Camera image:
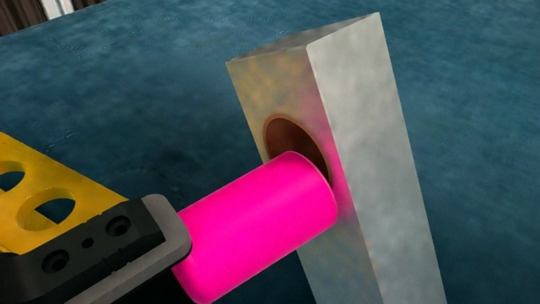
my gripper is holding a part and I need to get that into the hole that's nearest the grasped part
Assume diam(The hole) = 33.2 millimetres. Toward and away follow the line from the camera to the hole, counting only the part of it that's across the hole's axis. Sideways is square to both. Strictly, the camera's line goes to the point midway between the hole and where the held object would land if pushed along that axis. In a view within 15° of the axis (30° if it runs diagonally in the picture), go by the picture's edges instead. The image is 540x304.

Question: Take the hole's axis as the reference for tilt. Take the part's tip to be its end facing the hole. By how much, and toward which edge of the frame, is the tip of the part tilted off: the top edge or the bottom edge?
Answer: 2° toward the bottom edge

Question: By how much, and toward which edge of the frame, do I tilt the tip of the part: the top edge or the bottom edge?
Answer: 2° toward the top edge

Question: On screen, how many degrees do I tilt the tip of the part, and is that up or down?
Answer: 2°, up

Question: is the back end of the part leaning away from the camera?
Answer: yes

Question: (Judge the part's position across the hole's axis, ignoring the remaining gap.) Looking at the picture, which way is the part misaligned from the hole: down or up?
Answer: Down

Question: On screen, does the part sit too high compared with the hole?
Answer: No
